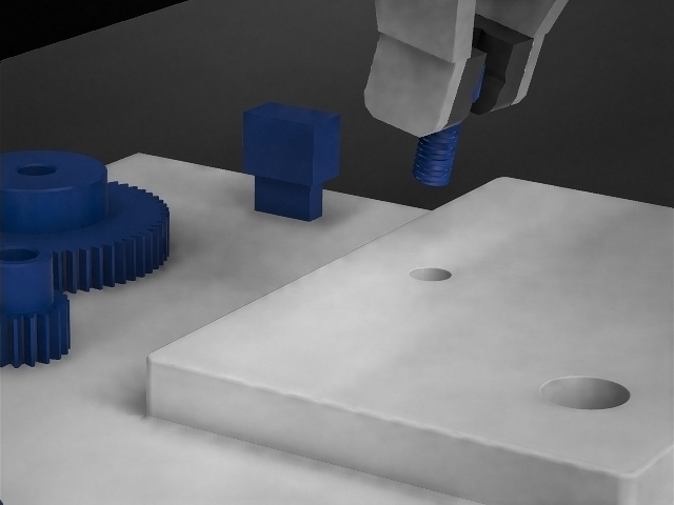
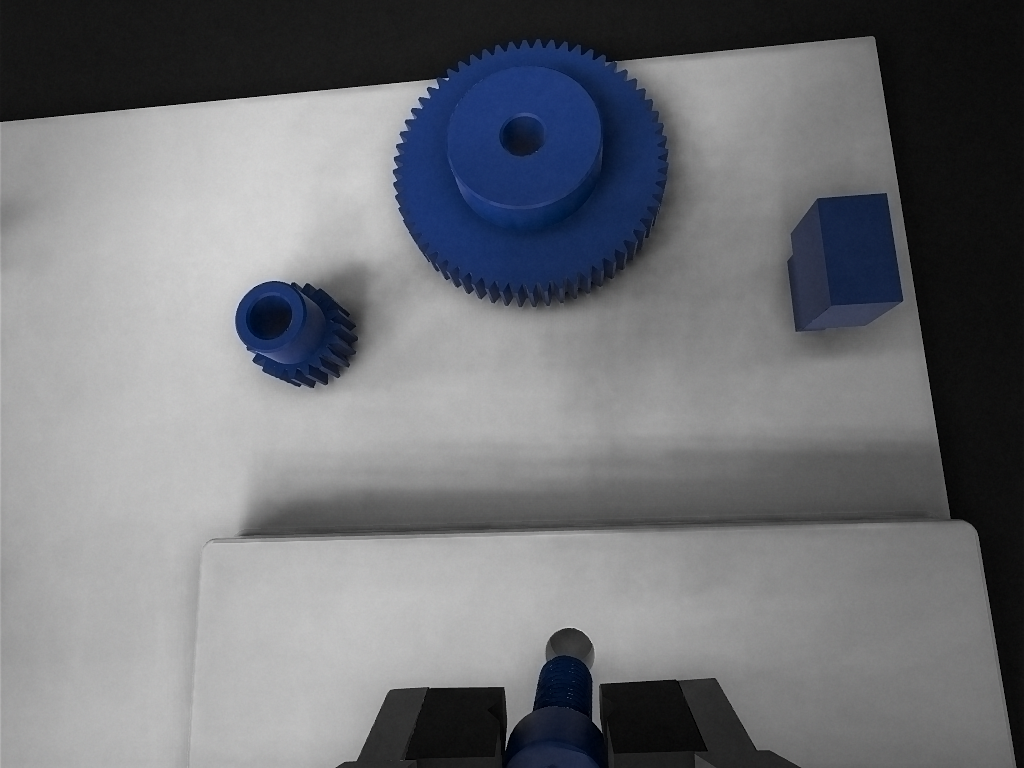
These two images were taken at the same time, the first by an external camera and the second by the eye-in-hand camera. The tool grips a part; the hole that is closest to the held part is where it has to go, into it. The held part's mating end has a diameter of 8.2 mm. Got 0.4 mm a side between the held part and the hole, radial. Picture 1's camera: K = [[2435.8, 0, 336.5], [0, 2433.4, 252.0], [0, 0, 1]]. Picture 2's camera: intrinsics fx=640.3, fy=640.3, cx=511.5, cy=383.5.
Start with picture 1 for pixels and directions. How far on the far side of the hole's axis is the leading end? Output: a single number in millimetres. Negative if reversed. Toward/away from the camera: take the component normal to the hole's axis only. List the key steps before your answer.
Leading end at (430, 177), hole at (430, 273)
Gap along the axis ≈ 21.7 mm
Pushed straight in, it lands at (427, 273)
Its miss has a component of 0.2 px away from the camera
Scale that way ≈ 1.5 px/mm
Offset = 0.2 / 1.5 = 0.1 mm
Final answer: 0.1
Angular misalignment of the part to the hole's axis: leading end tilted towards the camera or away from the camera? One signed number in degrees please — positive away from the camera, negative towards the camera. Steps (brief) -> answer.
Leading end at (430, 177)
10 mm back along its center line: (439, 135)
If it were straight, that would be at (431, 132)
The difference has a component of 1.5 px towards the camera
At about 1.28 px/mm, that's 1.5 / 1.28 = 1.2 mm
Its back end leans asin(1.2 / 10) = 7° that way, so its leading end points away from the camera
Final answer: 7
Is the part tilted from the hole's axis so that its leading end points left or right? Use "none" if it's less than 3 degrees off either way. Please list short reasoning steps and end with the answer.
Leading end at (430, 177)
10 mm back along its center line: (439, 135)
If it were straight, that would be at (431, 132)
The difference has a component of 7.6 px right
At about 4.72 px/mm, that's 7.6 / 4.72 = 1.6 mm
Its back end leans asin(1.6 / 10) = 9° that way, so its leading end points left
Final answer: left
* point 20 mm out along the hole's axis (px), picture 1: (432, 185)
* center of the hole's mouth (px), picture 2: (570, 653)
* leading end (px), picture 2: (565, 680)
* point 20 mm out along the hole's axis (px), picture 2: (567, 681)
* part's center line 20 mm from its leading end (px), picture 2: (558, 756)
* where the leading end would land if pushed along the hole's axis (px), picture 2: (568, 650)
